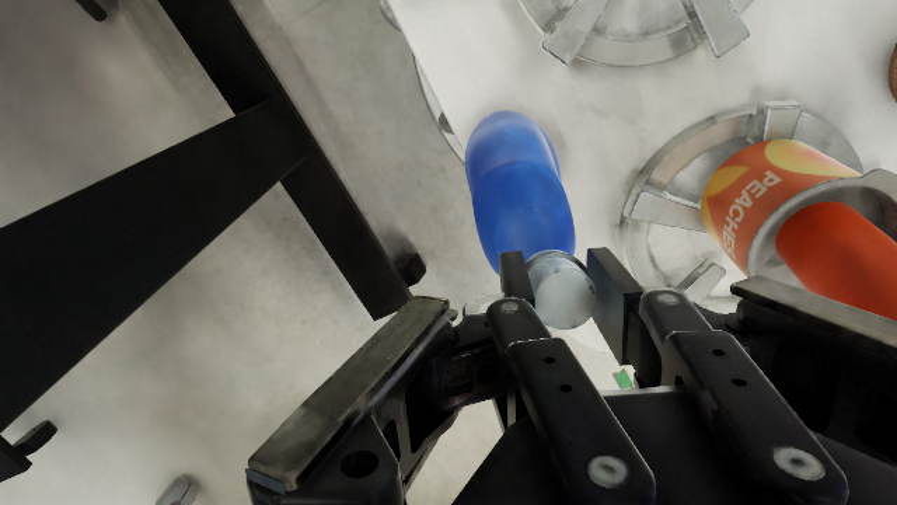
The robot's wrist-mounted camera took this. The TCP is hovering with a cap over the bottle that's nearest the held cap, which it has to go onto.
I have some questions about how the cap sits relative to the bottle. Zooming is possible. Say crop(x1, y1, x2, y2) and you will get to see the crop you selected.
crop(460, 220, 630, 390)
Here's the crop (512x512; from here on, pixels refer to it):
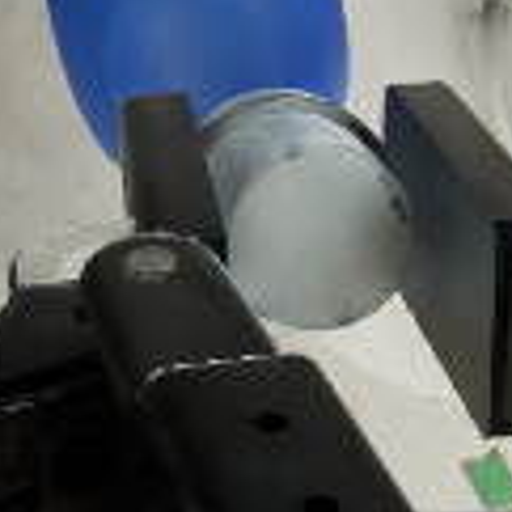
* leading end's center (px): (274, 198)
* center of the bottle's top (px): (217, 105)
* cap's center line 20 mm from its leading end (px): (311, 230)
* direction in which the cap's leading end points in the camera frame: [0.01, -0.10, 0.99]
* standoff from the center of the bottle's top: 24.2 mm
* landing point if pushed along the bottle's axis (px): (249, 105)
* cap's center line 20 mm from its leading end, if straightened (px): (299, 294)

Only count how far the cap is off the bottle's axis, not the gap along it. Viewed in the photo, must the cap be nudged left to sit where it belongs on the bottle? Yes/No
Yes

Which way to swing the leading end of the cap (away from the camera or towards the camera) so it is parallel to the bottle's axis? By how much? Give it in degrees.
towards, 18.8 deg

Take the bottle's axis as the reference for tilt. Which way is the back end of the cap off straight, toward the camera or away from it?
Toward the camera, by 18.8°.

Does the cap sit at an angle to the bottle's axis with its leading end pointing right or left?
left

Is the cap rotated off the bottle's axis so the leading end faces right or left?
left
